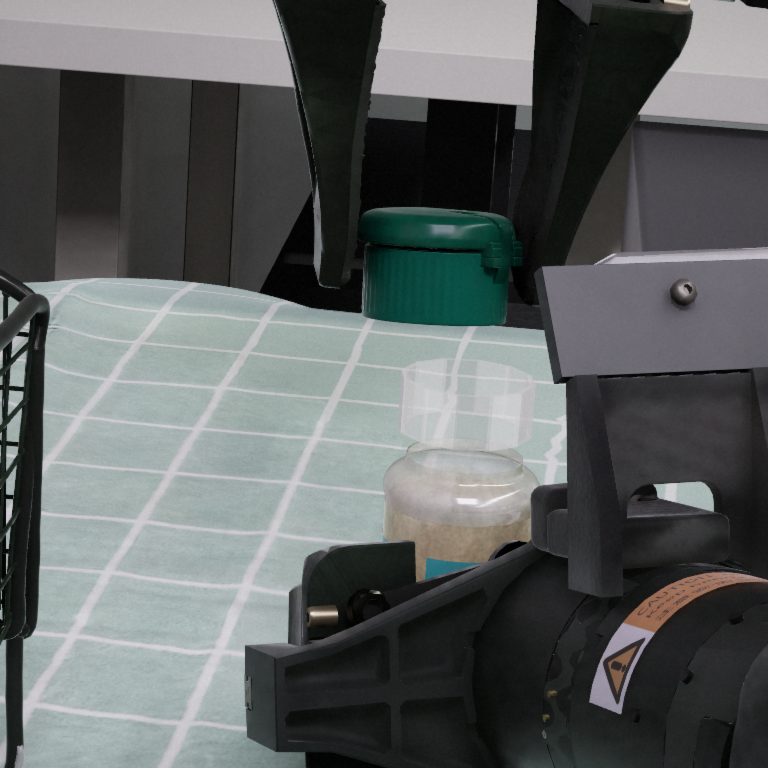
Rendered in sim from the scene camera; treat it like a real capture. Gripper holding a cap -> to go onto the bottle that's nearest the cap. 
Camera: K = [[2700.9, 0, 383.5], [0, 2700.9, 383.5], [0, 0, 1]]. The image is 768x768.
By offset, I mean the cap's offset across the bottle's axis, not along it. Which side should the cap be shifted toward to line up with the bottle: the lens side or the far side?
the lens side
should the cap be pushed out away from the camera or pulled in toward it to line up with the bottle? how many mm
pulled in toward the camera, 1.3 mm
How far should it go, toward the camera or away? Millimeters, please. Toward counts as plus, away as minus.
+1.3 mm
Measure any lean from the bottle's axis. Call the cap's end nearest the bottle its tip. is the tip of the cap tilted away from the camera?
no
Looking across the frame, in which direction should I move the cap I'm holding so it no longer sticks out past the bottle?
To the right.
